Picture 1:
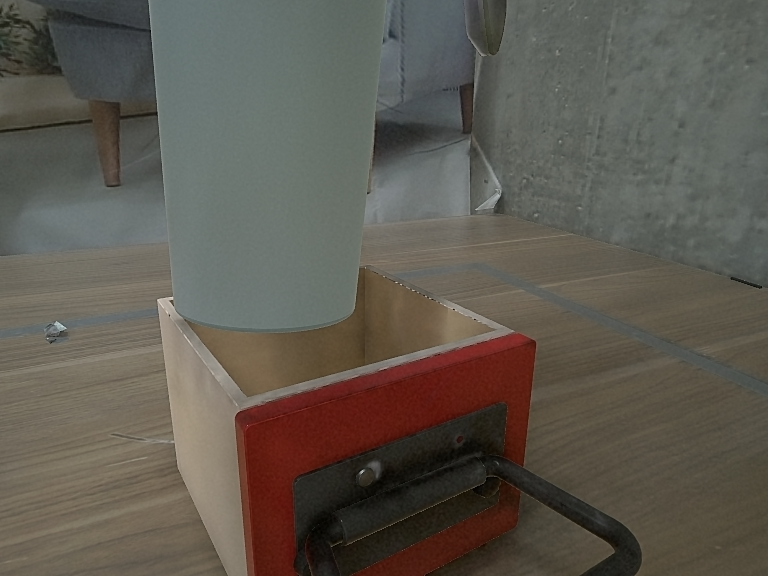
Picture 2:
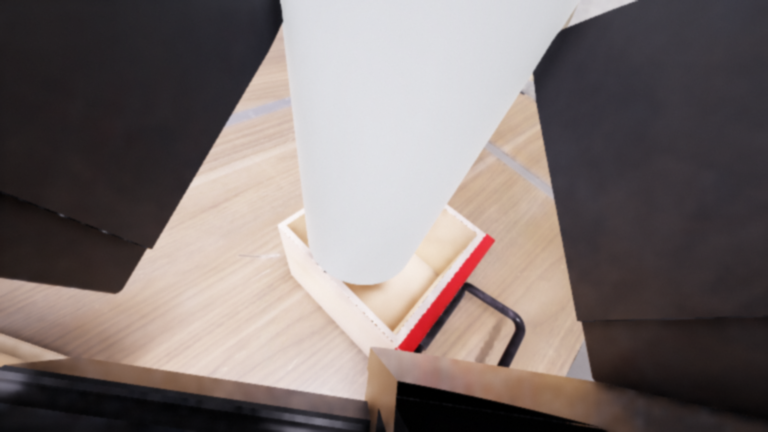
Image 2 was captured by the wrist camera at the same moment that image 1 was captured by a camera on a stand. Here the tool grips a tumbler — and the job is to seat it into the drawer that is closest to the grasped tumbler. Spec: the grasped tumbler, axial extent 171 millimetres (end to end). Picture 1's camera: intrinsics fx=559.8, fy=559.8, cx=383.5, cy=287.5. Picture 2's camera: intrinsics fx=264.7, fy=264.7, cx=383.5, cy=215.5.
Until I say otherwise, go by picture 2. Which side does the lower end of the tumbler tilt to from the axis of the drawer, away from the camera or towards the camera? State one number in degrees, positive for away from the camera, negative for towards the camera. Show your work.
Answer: Lower end at (361, 237)
50 mm back along its center line: (374, 186)
If it were straight, that would be at (372, 192)
The difference has a component of 7.0 px away from the camera
At about 1.39 px/mm, that's 7.0 / 1.39 = 5.0 mm
Its upper end leans asin(5.0 / 50) = 6° that way, so its lower end points towards the camera
=> -6

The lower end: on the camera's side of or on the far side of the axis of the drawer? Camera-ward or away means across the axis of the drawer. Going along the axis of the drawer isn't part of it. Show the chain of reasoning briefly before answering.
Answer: Picture 2: lower end at (361, 237), drawer at (388, 230)
Picture 1: lower end at (267, 307), drawer at (322, 314)
Let g be the gap along the axis, d the offset away from picture 2's camera, and s the offset to the right in picture 2
s ≈ -16.5 mm
In picture 2 it looks -11.5 mm out along the axis: 0.55 g + 0.83 d + 0.06 s = -11.5
In picture 1 it looks 3.7 mm out along the axis: 0.93 g + 0.29 d - 0.21 s = 3.7
Solving: g = 5.3 mm, d = -16.2 mm
=> Camera's side

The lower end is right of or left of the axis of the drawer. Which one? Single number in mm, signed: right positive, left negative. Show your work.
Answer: Lower end at (361, 237), drawer at (388, 230)
Gap along the axis ≈ 5.3 mm
Pushed straight in, it lands at (361, 241)
Its miss has a component of 22.6 px left
Scale that way ≈ 1.37 px/mm
Offset = 22.6 / 1.37 = 16.5 mm
=> -16.5

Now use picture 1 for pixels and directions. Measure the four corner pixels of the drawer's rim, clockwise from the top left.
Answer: (167, 299), (365, 267), (498, 331), (246, 399)

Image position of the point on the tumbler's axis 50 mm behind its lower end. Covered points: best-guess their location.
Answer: (269, 184)

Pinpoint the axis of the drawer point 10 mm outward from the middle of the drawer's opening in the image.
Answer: (322, 292)

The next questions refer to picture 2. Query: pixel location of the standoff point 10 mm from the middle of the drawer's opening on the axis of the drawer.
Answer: (390, 222)

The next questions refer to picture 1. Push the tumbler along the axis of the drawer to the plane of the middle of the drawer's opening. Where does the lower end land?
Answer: (267, 319)

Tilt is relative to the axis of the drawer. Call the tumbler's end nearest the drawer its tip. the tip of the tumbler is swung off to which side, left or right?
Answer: left
